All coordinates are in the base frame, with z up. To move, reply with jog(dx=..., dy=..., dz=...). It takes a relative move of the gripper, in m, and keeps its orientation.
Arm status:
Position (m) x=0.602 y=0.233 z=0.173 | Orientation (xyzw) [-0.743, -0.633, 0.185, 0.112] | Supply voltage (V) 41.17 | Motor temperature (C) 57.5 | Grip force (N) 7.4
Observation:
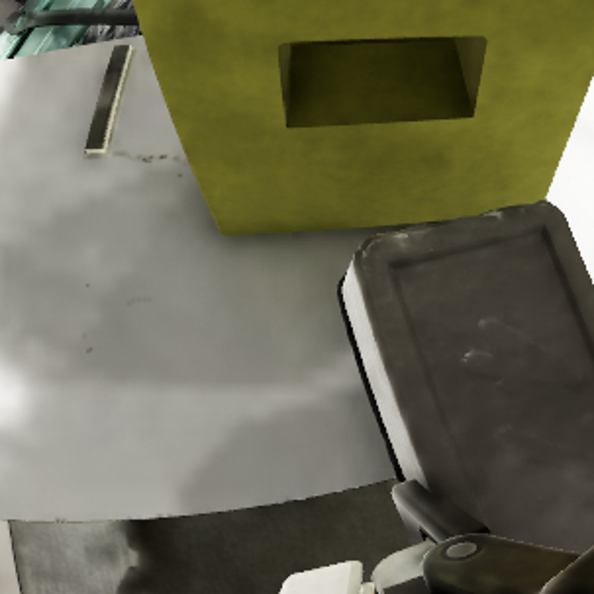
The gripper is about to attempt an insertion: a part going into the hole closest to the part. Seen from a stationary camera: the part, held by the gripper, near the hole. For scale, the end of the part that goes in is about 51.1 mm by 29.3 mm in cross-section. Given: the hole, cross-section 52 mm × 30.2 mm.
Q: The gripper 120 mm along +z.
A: jog(dx=0.000, dy=0.000, dz=0.120)
